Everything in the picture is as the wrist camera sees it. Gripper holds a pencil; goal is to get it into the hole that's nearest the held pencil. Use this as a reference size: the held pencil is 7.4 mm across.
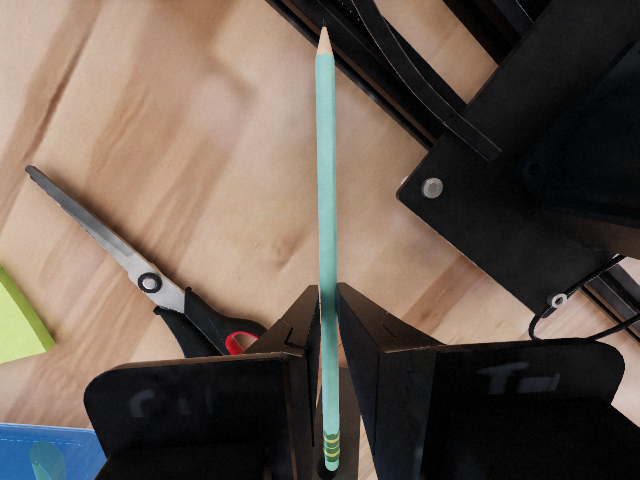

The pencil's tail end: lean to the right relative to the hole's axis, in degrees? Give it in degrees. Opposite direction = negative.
-2
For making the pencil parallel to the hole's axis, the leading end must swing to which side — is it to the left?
Yes
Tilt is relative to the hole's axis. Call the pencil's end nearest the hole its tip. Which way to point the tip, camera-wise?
Away from the camera.
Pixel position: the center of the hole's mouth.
(326, 468)
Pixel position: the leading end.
(331, 465)
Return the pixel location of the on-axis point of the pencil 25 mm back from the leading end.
(331, 416)
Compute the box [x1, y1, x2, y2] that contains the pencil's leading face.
[325, 458, 338, 472]
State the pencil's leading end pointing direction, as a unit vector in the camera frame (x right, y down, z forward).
[0.02, 0.99, 0.12]
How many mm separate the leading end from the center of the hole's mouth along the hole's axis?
2.8 mm
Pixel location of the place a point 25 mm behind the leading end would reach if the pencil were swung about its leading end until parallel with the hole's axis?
(332, 426)
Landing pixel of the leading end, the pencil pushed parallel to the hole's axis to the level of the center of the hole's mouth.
(331, 469)
